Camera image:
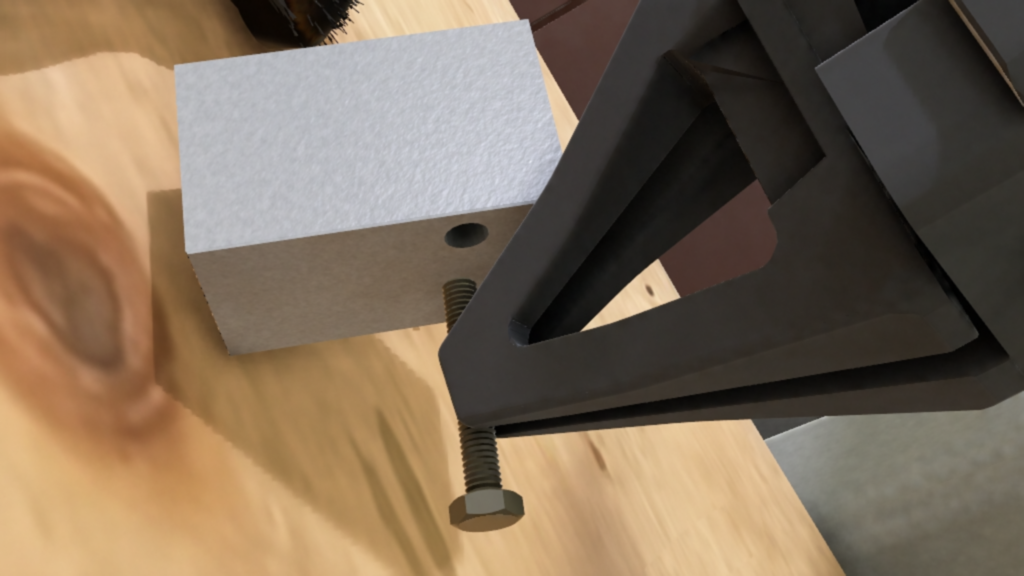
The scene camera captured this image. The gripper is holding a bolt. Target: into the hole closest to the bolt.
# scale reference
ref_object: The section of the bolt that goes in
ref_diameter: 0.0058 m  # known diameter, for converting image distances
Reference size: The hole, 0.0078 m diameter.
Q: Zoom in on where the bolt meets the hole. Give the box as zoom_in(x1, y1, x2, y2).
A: zoom_in(370, 140, 540, 310)
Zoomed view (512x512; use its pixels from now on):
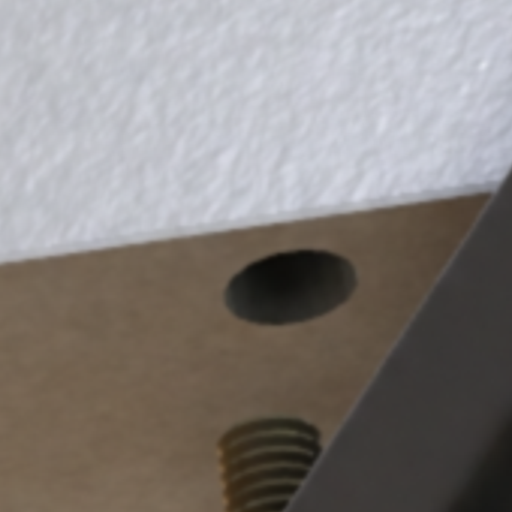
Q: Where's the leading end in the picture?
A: (268, 434)
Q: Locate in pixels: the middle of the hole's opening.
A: (291, 288)
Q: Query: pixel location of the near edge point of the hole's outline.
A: (284, 251)
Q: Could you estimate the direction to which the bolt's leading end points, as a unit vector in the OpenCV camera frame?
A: [-0.13, -0.89, 0.44]
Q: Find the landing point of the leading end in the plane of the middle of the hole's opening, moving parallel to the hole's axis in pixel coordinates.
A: (235, 260)
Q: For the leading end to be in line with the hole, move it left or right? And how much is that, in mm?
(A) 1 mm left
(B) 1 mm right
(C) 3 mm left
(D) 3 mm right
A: D
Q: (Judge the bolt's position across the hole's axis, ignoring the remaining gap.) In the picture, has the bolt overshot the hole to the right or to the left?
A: It has overshot to the left.
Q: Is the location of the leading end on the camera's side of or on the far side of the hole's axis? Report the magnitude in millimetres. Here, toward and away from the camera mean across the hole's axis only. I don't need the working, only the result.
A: Camera's side, 4 mm
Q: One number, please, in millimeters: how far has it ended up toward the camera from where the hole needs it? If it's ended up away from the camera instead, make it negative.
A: +4 mm
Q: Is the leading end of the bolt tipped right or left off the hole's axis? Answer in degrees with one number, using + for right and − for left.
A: 3.4
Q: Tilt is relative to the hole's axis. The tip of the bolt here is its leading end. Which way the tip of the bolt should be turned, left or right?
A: It should be turned to the left.
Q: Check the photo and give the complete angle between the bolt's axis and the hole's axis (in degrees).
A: 4.5°
